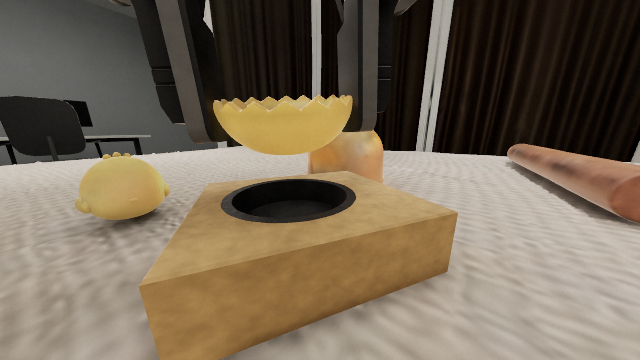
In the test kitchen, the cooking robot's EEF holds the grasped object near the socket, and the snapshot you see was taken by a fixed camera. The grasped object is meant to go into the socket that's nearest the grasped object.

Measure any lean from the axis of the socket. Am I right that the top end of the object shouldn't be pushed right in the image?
No
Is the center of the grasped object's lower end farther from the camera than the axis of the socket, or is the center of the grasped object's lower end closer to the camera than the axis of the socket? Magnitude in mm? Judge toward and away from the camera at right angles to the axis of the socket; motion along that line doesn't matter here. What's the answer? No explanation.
Farther, 0.7 mm
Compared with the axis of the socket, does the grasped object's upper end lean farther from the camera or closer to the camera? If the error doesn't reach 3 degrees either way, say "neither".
Closer
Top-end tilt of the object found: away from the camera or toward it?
The top end is tilted 11° toward the camera.
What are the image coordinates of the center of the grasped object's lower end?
(290,148)
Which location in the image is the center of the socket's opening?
(291,193)
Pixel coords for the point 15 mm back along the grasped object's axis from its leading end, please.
(286,108)
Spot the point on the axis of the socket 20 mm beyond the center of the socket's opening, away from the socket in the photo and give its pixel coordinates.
(289,145)
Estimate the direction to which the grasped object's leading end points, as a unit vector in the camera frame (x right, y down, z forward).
[0.03, 0.90, 0.43]
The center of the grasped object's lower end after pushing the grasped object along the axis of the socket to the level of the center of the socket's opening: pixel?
(292,193)
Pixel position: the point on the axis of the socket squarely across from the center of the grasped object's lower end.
(289,148)
